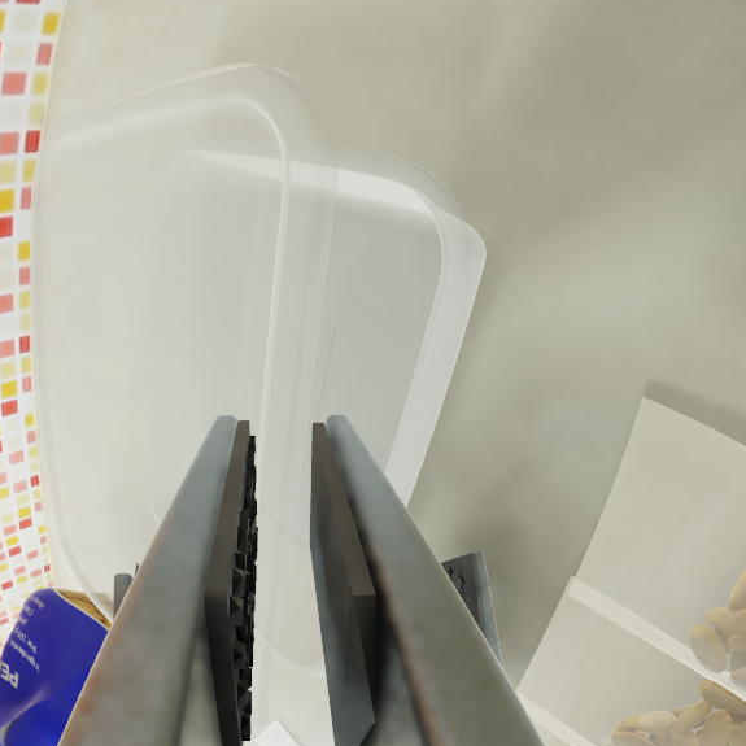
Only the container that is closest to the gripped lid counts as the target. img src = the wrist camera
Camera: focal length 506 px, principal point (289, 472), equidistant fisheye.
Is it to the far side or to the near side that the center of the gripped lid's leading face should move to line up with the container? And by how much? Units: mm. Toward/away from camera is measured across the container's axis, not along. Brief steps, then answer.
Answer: Leading end at (129, 431), container at (238, 426)
Gap along the axis ≈ 36.0 mm
Pushed straight on, it lands at (234, 399)
Its miss has a component of 4.0 px to the near side
Scale that way ≈ 1.87 px/mm
Offset = 4.0 / 1.87 = 2.1 mm
Answer: far side, 2.1 mm
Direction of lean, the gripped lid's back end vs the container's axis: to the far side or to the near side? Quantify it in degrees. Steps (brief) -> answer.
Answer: If it were straight, the gripped lid would be seen about 67° from end-on
It's seen about 63° from end-on
Its back end leans 67 - 63 = 4° to the near side, so its leading end points to the far side
Answer: near side, 4 deg
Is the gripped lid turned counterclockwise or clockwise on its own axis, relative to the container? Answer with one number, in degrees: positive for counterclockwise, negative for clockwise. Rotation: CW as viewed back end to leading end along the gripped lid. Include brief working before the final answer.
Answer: Across its leading end, its midline runs from (139, 94) to (147, 647)
Matched to the container, that would run from (162, 89) to (133, 631)
So it's rolled about 6° counterclockwise
Answer: 6
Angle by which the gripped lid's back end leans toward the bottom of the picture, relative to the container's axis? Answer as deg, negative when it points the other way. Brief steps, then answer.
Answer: Leading end at (129, 431)
10 mm back along its center line: (96, 441)
If it were straight, that would be at (96, 442)
The difference has a component of 0.6 px toward the top of the picture
At about 3.86 px/mm, that's 0.6 / 3.86 = 0.2 mm
Its back end leans asin(0.2 / 10) = 1° that way, so its leading end points toward the bottom of the picture
Answer: -1
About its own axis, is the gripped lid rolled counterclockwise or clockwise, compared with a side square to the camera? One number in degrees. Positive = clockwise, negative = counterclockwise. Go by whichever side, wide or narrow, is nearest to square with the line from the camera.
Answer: 28
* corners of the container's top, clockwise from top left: (158, 134), (490, 177), (321, 699), (148, 523)
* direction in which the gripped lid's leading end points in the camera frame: [0.68, -0.29, 0.68]
